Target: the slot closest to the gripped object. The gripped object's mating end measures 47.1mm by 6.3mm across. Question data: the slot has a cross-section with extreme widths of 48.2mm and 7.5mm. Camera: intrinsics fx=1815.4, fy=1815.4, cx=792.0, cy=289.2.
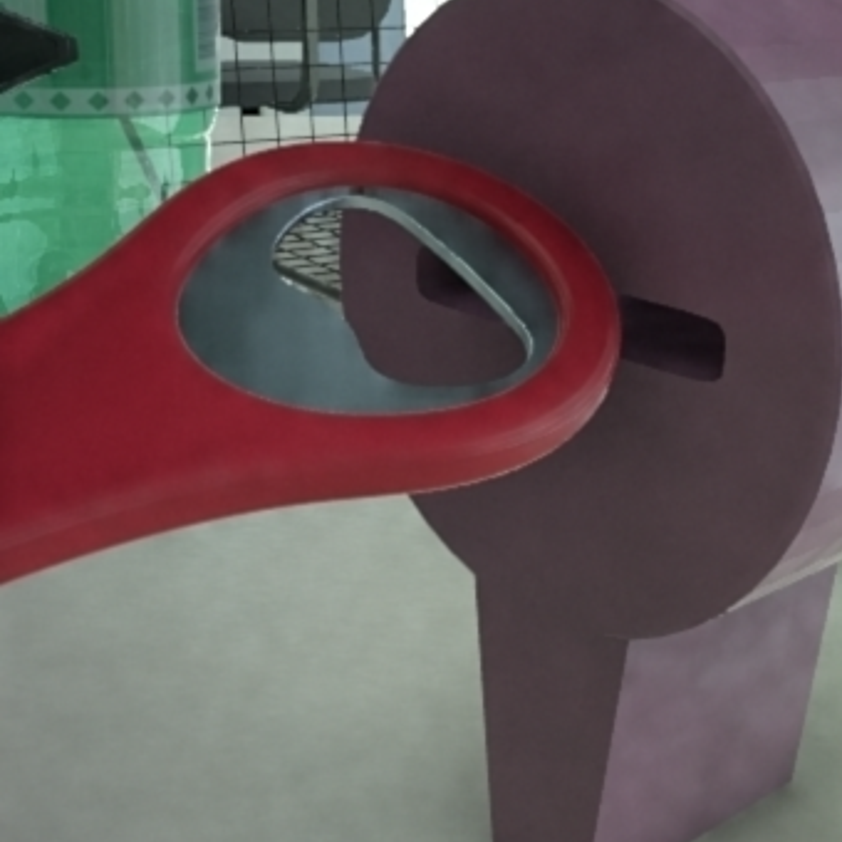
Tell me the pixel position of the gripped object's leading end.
(559, 232)
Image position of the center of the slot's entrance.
(560, 309)
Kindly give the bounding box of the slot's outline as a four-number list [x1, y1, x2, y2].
[416, 246, 725, 378]
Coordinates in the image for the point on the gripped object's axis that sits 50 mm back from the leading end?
(166, 389)
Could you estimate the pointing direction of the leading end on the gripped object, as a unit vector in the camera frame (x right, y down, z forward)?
[0.63, -0.31, 0.71]
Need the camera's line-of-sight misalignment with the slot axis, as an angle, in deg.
45 degrees
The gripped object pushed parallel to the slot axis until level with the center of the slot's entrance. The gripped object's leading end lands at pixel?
(579, 229)
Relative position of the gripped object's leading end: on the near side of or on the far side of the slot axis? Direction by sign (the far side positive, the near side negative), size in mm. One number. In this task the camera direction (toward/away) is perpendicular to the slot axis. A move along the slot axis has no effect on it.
-5.4
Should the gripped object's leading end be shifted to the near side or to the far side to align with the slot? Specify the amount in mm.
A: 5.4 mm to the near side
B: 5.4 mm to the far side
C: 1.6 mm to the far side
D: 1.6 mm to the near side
B
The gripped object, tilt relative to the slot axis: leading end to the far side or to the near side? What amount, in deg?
near side, 6 degrees
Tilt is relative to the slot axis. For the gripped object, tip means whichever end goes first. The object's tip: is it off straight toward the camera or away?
Toward, by 6°.
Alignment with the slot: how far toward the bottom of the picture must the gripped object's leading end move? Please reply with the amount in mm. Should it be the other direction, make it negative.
8.5
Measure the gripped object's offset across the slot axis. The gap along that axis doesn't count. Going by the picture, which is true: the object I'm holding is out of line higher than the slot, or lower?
higher
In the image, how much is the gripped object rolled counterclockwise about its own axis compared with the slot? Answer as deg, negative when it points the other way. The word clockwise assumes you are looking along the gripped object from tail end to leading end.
-27
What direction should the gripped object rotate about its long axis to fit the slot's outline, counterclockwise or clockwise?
counterclockwise
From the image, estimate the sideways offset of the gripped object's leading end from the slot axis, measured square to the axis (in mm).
10.1 mm
